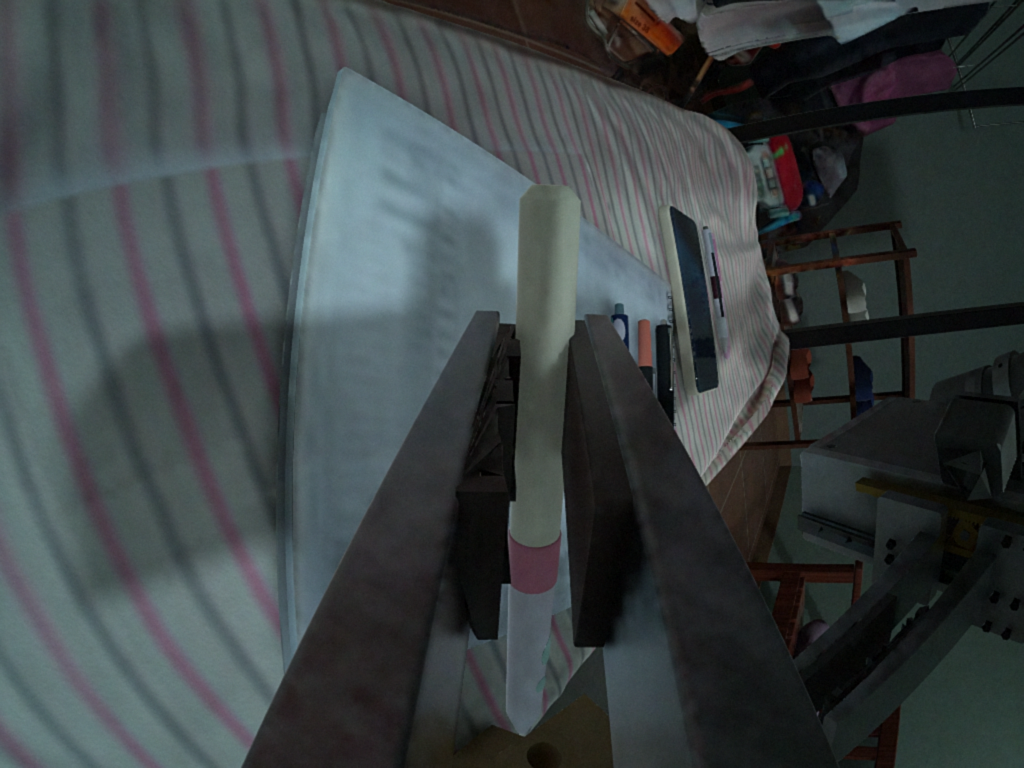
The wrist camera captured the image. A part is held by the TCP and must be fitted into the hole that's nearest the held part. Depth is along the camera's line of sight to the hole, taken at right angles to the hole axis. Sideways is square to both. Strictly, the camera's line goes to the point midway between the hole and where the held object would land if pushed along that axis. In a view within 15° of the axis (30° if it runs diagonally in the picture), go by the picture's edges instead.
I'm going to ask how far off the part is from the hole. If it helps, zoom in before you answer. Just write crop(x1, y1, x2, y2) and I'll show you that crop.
crop(420, 548, 640, 768)
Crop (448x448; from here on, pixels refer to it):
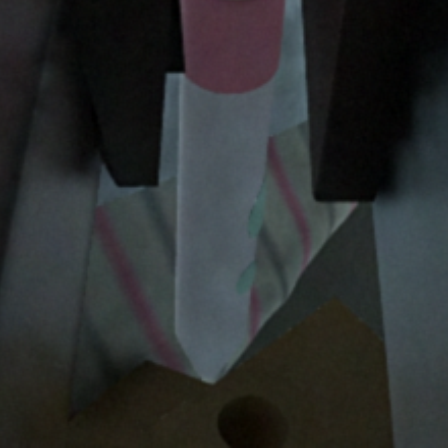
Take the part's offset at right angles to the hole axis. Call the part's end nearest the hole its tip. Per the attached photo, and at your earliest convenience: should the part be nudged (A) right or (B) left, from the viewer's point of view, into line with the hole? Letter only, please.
A
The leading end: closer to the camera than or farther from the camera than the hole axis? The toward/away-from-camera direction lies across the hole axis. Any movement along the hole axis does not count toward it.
closer
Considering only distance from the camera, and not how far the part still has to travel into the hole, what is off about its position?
It is too close to the camera
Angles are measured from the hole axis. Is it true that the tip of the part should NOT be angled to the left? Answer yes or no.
no
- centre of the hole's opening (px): (253,425)
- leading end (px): (207,370)
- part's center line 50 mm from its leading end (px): (223,141)
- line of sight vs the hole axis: 27°
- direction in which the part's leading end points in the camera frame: [-0.02, 0.92, 0.40]
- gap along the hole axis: 27 mm
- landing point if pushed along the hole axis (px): (173,441)
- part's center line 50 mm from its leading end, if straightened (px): (301,157)
